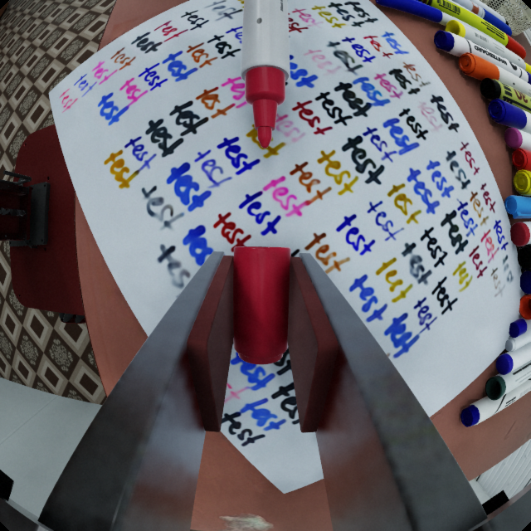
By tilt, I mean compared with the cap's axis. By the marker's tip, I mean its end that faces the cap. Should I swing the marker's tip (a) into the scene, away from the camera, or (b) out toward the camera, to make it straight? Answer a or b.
b
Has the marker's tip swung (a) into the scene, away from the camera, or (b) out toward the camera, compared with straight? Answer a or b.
a
